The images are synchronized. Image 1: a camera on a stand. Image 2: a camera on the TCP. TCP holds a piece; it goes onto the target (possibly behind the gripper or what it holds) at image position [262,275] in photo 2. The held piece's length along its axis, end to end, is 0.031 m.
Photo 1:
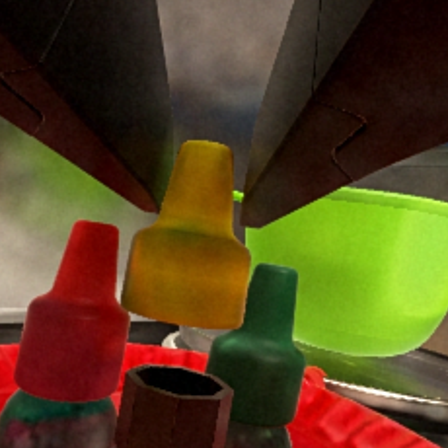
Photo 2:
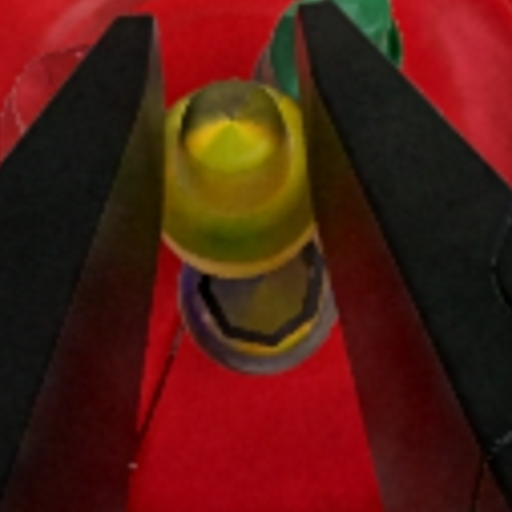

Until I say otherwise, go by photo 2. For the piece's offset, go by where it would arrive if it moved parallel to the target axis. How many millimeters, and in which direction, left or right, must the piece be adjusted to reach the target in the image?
3 mm, right
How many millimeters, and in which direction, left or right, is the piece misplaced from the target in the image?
3 mm, left
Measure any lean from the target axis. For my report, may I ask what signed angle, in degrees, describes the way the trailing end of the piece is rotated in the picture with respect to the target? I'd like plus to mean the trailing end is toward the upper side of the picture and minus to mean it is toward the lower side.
+2°
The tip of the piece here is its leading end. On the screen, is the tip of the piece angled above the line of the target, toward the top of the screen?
No
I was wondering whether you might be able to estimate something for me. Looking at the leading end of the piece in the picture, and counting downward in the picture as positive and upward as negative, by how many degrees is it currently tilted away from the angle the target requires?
+2°
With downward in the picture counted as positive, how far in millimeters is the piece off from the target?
-9 mm
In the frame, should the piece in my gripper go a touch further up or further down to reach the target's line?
down
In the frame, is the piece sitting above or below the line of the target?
Above
